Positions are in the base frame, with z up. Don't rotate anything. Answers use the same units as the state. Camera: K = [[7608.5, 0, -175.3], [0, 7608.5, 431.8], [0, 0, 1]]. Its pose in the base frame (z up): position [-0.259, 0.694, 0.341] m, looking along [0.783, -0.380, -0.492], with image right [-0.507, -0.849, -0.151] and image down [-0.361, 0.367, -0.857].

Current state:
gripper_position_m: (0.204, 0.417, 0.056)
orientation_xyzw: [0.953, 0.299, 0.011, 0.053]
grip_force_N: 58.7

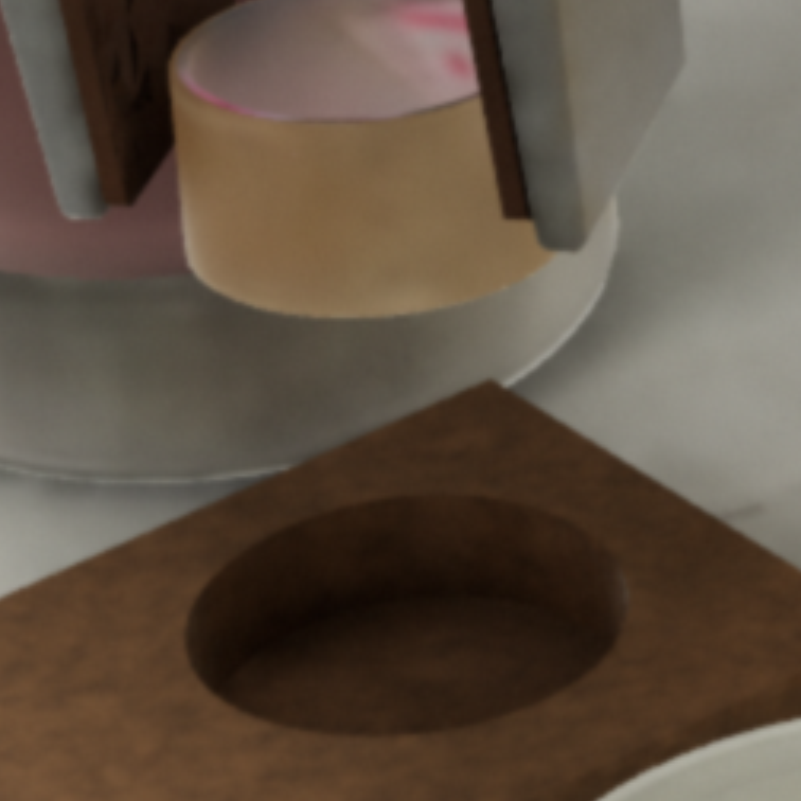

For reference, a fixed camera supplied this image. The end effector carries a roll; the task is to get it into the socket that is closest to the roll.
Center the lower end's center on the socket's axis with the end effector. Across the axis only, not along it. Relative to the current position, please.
(-0.002, 0.004, 0.000)

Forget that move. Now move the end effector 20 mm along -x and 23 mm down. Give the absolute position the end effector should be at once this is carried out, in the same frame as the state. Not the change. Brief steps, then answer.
Now at (0.204, 0.417, 0.056)
Move by (-0.020, 0.000, -0.023)
x: 0.204 - 0.020 = 0.184
y: 0.417 + 0.000 = 0.417
z: 0.056 - 0.023 = 0.033
Answer: (0.184, 0.417, 0.033)
